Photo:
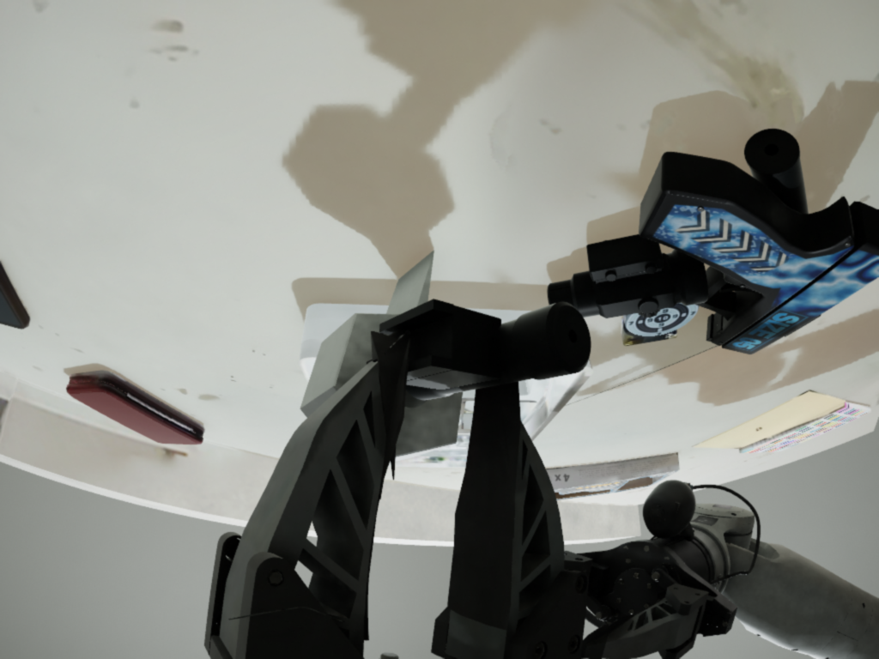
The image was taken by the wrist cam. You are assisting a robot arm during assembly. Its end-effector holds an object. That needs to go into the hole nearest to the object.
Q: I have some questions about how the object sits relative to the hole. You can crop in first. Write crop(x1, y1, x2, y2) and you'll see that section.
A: crop(360, 210, 610, 460)
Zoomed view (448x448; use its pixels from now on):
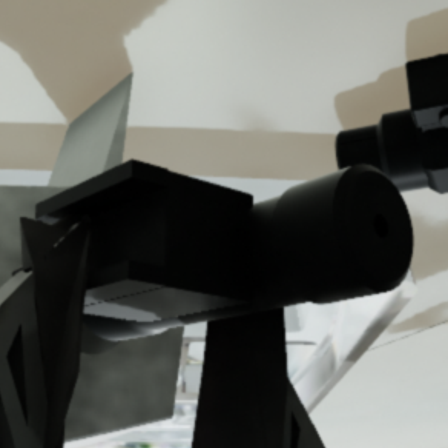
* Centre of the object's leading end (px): [109, 295]
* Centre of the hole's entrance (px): [85, 303]
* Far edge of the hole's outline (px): [118, 285]
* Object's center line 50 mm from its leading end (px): [304, 246]
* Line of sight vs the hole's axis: 40.7°
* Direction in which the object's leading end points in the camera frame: [-0.59, 0.22, 0.78]
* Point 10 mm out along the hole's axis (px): [114, 287]
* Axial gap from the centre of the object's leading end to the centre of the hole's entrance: 10.6 mm
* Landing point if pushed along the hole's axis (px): [78, 312]
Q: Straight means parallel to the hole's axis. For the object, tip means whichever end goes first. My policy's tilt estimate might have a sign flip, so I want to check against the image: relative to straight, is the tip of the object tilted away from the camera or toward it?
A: The tip is tilted away from the camera.
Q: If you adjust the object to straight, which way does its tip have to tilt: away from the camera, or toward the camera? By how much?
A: Toward the camera, 8.5 degrees
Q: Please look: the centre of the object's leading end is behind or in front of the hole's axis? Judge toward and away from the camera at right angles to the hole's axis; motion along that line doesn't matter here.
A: In front
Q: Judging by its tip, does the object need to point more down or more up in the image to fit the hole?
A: down
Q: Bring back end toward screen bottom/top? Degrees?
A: Toward screen top, 8.4°
